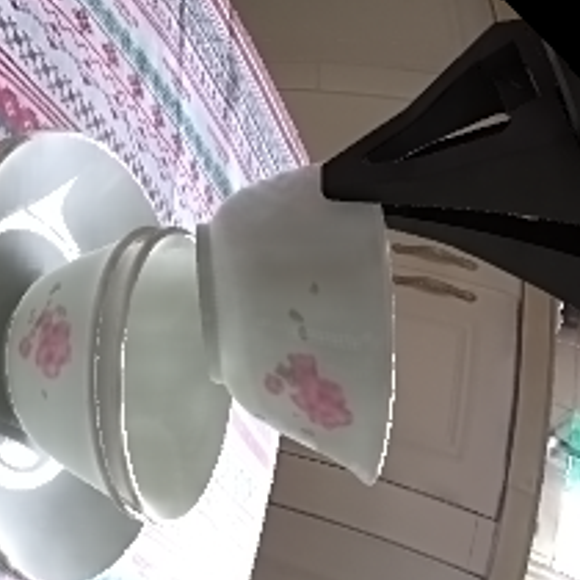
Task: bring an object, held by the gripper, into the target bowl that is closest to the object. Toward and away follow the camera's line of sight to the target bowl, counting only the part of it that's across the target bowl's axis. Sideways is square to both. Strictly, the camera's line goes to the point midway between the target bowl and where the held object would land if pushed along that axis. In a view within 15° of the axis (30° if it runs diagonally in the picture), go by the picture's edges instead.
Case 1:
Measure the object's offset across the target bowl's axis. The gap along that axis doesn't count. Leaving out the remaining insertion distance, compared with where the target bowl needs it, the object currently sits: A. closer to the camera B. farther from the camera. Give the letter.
A
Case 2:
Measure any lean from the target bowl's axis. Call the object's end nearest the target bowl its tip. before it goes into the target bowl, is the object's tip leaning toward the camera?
yes
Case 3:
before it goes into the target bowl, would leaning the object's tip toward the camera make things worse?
yes
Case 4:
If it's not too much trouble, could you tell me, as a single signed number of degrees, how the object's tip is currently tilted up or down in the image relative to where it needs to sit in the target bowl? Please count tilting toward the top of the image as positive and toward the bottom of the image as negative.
-4.4°
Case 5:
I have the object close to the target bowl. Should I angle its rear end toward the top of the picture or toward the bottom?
Bottom
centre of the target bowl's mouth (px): (186, 380)
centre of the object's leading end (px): (207, 302)
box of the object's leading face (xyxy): [195, 222, 216, 382]
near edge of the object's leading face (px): (198, 294)
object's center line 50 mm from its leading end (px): (358, 314)
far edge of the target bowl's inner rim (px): (232, 380)
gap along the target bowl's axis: 11.3 mm
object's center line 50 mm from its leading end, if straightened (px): (357, 324)
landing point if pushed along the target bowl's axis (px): (176, 299)
